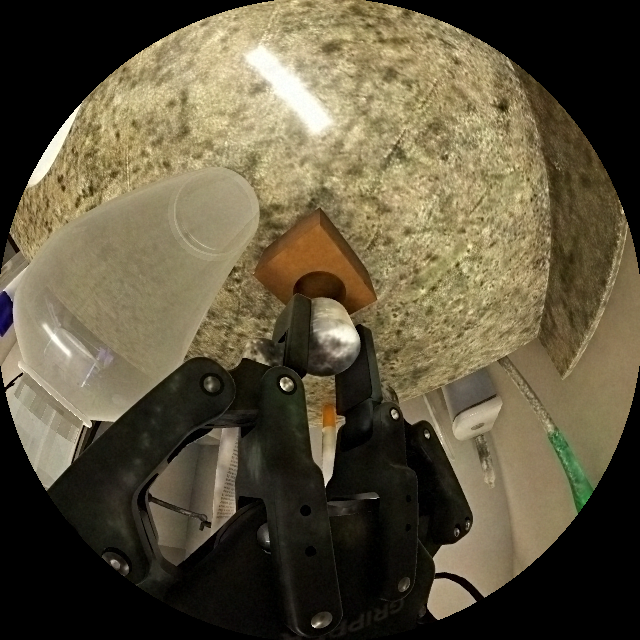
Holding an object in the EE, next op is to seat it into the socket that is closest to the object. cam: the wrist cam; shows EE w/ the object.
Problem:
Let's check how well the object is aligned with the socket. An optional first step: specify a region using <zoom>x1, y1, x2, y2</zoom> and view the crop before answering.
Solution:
<zoom>210, 240, 380, 410</zoom>
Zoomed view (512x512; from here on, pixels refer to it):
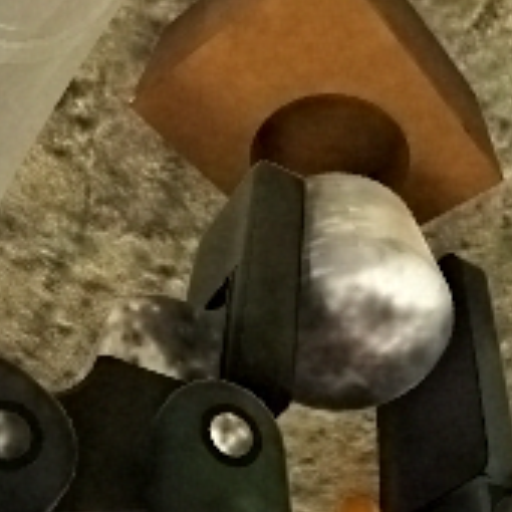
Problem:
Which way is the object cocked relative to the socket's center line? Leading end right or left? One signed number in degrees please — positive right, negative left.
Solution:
-8
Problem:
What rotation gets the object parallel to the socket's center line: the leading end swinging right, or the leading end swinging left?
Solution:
right
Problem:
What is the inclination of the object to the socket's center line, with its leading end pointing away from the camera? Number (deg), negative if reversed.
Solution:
+13
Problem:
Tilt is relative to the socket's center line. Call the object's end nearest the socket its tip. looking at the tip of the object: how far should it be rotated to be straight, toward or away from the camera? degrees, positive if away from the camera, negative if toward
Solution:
-13°
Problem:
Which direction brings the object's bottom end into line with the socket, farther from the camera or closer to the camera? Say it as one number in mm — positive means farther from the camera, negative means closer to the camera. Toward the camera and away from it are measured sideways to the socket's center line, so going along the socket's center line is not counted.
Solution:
+3.9
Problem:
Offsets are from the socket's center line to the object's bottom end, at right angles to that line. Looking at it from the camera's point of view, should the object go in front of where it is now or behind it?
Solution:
behind
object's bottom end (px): (330, 255)
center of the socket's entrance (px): (330, 162)
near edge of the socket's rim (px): (329, 93)
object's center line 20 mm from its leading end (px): (351, 333)
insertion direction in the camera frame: [0.00, -0.68, 0.73]
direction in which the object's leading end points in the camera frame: [-0.14, -0.50, 0.85]
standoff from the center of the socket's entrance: 29.9 mm
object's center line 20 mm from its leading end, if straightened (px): (331, 356)
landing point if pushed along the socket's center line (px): (330, 146)
